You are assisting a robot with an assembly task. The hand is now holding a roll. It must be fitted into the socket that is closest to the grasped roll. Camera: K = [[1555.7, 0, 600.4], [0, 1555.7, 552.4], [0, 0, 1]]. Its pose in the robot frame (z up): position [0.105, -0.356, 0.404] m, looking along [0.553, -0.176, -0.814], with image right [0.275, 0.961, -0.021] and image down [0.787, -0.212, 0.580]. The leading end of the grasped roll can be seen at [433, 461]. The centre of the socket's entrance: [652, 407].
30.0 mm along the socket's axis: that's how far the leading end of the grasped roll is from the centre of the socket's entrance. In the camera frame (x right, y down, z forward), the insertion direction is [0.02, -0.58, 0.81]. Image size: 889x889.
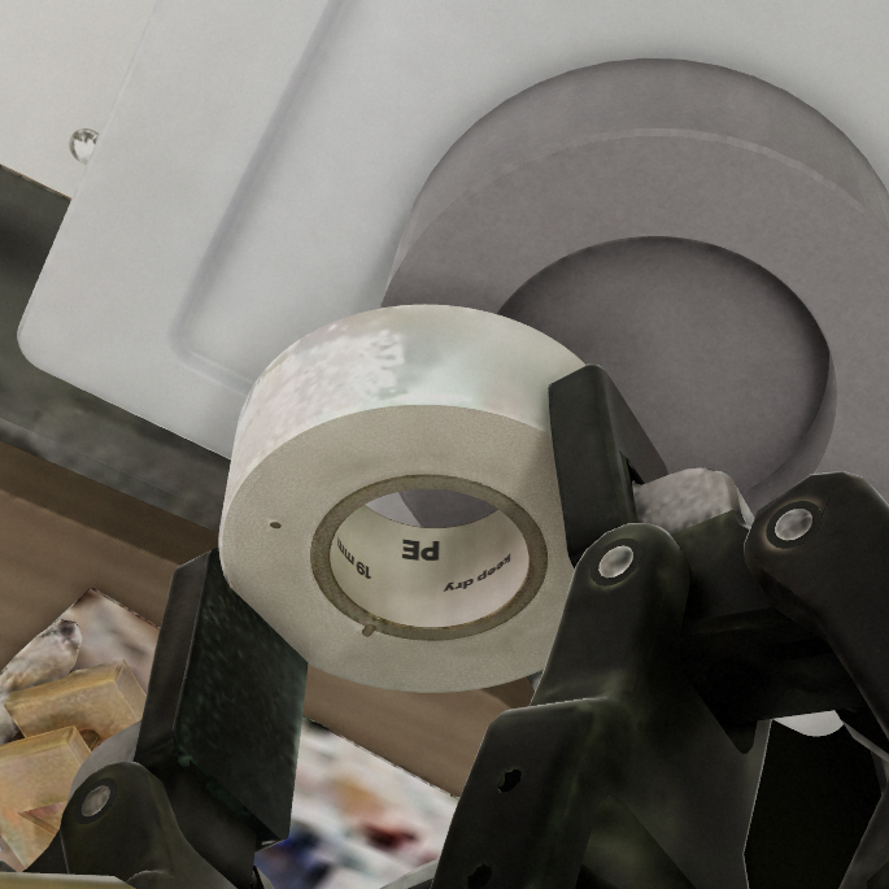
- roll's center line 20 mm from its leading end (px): [429, 562]
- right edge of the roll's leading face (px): [625, 467]
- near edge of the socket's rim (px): [675, 237]
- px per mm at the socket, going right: 6.3
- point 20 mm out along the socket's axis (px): [653, 474]
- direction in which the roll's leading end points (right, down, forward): [-0.05, -0.71, 0.71]
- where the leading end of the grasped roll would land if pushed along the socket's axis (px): [454, 359]
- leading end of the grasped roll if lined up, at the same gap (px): [653, 512]
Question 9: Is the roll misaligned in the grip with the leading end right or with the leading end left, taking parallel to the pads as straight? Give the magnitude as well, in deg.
right, 4°
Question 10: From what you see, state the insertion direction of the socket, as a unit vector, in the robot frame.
[0.00, 0.00, -1.00]
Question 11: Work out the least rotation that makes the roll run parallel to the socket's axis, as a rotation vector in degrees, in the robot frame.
[2, -10, 0]
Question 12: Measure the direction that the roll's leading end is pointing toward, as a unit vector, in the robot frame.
[-0.18, -0.03, -0.98]
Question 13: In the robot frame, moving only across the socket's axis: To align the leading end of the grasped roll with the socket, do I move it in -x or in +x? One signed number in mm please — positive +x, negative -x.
+16
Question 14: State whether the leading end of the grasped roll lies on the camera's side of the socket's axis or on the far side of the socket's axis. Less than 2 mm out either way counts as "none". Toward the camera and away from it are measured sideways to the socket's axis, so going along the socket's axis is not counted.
camera's side
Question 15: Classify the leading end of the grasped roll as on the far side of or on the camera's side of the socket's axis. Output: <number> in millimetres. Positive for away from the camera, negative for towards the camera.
-5
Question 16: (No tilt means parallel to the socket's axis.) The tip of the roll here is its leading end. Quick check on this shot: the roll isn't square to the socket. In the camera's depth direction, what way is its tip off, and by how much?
Toward the camera, 9°
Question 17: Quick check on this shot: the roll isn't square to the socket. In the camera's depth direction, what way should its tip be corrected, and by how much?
Away from the camera, 9°
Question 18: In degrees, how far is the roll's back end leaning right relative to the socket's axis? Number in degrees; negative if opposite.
+5
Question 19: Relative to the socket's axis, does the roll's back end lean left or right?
right
